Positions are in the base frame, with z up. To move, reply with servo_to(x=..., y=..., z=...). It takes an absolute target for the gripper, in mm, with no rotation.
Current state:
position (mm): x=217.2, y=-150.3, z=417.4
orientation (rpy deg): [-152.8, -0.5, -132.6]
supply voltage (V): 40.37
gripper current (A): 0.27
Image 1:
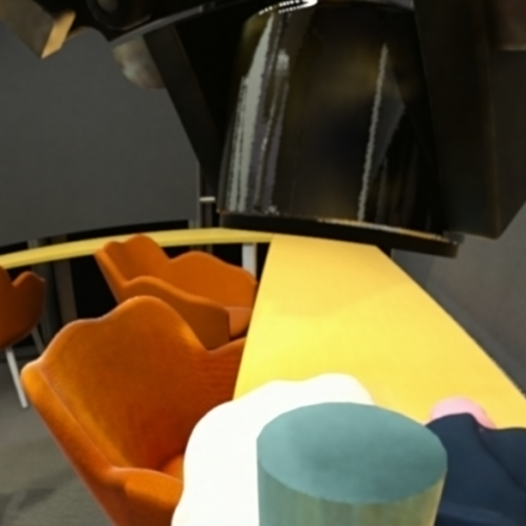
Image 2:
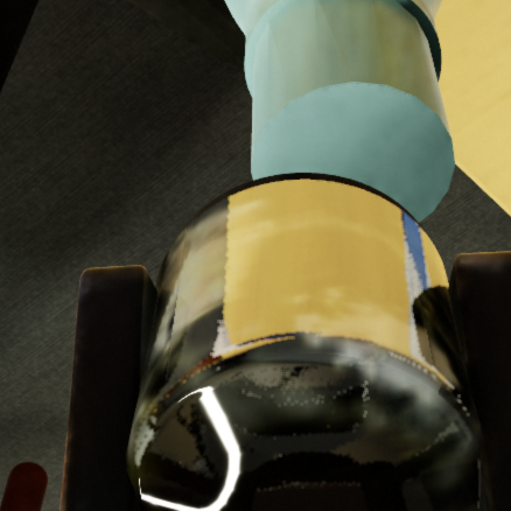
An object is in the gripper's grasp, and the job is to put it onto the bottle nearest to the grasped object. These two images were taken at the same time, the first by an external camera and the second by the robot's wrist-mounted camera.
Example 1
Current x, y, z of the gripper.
x=217.2, y=-150.3, z=417.4

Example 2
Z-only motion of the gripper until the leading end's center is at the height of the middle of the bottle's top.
servo_to(x=217.2, y=-150.3, z=385.4)
